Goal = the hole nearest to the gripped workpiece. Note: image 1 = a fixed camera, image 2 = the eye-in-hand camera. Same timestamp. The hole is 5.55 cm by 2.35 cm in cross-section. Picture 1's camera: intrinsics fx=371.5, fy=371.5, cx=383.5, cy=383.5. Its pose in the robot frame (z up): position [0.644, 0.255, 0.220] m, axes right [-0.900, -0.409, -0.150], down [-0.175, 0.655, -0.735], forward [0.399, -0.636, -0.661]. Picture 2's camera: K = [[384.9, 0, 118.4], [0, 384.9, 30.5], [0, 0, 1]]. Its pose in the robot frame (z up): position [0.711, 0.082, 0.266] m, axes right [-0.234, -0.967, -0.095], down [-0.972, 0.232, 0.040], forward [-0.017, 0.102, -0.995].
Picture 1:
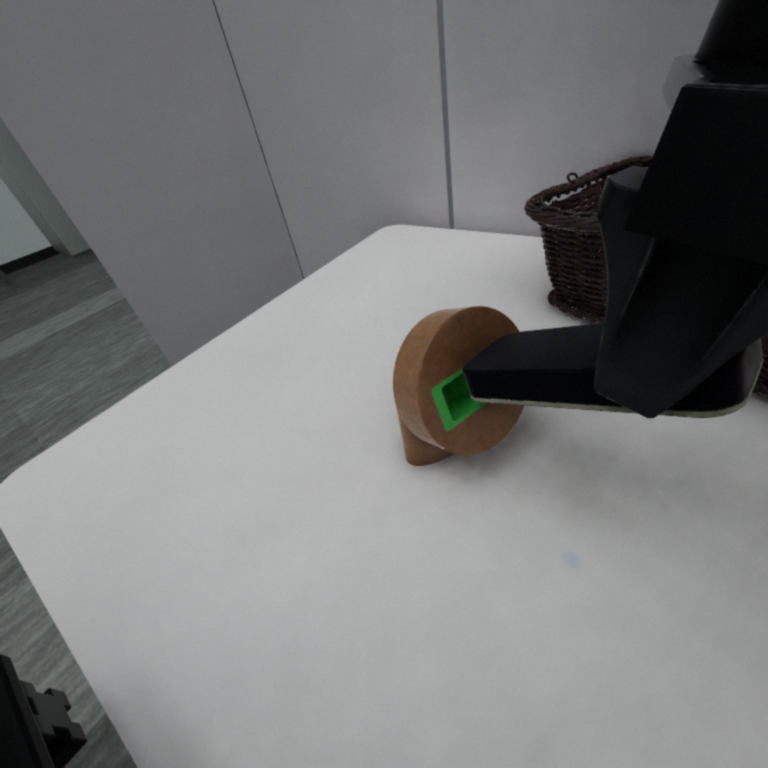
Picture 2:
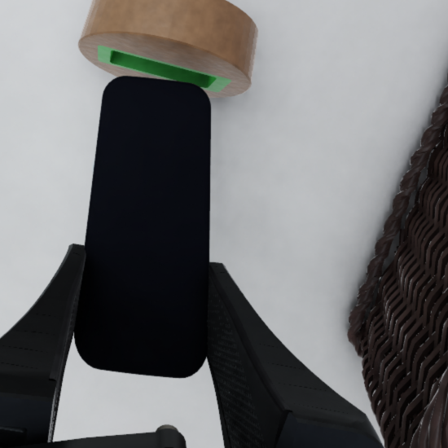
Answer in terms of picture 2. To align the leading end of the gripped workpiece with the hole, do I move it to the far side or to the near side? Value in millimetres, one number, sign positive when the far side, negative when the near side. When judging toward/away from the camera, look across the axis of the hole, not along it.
13.5

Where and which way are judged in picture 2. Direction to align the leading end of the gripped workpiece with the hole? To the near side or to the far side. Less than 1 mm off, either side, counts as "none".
Far side

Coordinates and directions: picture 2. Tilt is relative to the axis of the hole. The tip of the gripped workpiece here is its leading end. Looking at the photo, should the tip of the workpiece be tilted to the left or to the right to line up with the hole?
To the right.

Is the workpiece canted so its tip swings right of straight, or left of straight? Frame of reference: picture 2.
Left

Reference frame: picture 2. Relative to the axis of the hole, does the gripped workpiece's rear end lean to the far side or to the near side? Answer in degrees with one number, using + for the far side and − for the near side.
-1

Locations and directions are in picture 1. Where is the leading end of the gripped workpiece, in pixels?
(484, 365)

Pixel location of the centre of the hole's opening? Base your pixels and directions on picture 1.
(479, 382)

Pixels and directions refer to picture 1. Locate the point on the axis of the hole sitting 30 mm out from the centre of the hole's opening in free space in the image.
(519, 388)

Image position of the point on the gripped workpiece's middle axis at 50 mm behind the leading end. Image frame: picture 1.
(572, 363)

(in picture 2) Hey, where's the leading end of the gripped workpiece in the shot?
(156, 82)

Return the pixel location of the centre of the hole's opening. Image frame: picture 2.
(160, 69)

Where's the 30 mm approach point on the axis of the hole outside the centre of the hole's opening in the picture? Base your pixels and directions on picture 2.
(147, 125)

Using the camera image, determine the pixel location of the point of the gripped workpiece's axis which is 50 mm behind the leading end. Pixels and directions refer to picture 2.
(148, 193)

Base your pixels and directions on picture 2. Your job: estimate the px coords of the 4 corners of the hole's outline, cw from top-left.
(110, 49), (218, 78), (206, 88), (110, 62)

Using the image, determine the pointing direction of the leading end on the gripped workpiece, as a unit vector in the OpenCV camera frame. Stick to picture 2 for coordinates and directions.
[0.10, -0.92, 0.38]

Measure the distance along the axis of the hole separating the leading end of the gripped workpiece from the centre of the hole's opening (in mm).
10.7 mm

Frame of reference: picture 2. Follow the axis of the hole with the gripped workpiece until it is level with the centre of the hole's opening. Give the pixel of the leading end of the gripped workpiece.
(161, 62)

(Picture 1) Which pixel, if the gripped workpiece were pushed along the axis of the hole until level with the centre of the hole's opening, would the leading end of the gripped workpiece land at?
(471, 364)

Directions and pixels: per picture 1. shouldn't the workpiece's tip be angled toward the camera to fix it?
no

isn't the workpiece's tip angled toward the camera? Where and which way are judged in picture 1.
yes

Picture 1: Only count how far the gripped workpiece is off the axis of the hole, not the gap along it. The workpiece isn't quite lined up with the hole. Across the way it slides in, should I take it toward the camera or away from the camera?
away
